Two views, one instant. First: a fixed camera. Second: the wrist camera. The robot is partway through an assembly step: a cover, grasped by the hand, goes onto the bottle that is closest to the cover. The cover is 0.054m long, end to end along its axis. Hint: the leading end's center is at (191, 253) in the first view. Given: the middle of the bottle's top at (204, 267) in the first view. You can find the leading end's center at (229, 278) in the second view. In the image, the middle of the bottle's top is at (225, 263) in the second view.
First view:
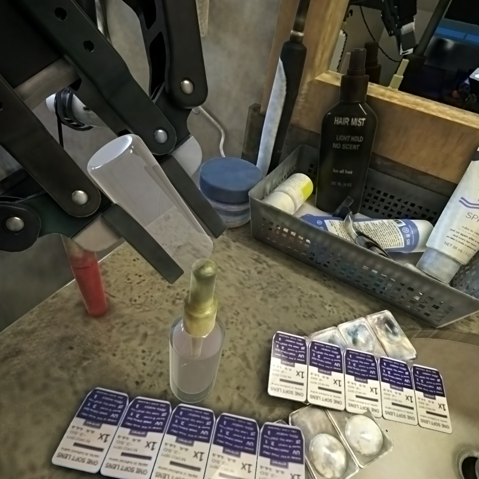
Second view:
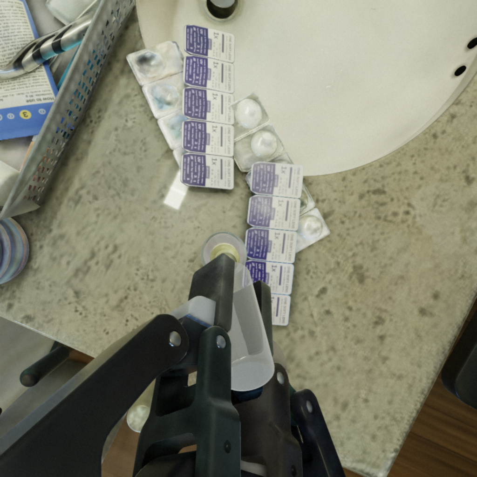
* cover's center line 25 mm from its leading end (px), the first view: (159, 213)
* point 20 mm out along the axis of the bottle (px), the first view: (207, 235)
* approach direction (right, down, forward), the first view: [-0.13, 0.72, 0.68]
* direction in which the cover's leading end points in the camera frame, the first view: [0.38, 0.64, 0.67]
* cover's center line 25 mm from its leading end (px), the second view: (235, 315)
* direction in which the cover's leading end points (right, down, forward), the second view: [-0.13, -0.53, 0.84]
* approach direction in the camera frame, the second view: [-0.06, -0.04, 1.00]
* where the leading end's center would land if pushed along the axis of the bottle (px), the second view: (228, 275)
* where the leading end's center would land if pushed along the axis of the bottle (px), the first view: (190, 267)
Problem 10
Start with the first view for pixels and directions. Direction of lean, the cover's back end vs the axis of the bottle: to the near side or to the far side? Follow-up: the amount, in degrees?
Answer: near side, 1 deg
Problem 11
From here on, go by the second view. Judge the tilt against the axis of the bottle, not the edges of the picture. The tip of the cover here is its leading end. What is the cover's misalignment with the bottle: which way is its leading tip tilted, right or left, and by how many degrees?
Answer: Left, 5 degrees
